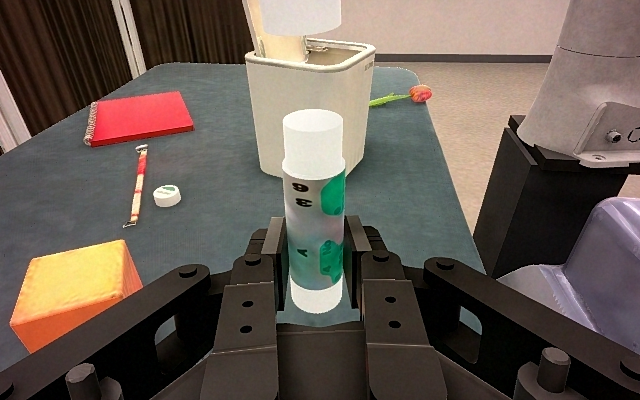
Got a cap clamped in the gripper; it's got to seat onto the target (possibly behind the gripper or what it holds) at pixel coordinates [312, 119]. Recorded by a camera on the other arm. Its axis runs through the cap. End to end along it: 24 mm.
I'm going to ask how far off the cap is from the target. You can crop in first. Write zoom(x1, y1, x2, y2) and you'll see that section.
zoom(230, 0, 420, 190)
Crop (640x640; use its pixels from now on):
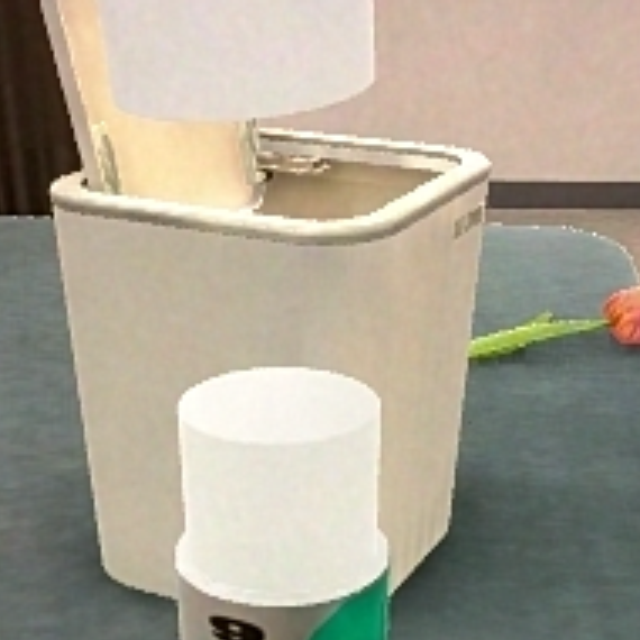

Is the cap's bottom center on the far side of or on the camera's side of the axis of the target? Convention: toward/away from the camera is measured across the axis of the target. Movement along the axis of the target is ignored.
far side

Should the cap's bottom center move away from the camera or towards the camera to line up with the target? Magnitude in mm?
towards, 3.1 mm

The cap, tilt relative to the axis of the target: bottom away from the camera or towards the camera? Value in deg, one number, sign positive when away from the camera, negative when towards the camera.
+3

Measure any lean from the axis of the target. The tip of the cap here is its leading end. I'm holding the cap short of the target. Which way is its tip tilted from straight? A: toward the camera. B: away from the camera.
B

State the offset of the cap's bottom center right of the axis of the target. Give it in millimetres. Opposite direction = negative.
-2.7

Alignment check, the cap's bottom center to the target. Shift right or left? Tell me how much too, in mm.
right, 2.7 mm

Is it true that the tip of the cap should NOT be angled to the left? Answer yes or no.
no

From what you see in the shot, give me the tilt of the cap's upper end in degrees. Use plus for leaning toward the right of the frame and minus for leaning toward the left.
-4°
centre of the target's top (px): (279, 401)
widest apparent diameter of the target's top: 203 px
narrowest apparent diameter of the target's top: 78 px
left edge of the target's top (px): (176, 403)
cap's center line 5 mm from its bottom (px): (237, 25)
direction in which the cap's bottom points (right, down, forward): [0.07, 0.79, 0.61]
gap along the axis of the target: 28.3 mm
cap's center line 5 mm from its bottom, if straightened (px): (241, 24)
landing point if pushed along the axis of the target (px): (252, 390)
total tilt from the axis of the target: 5°
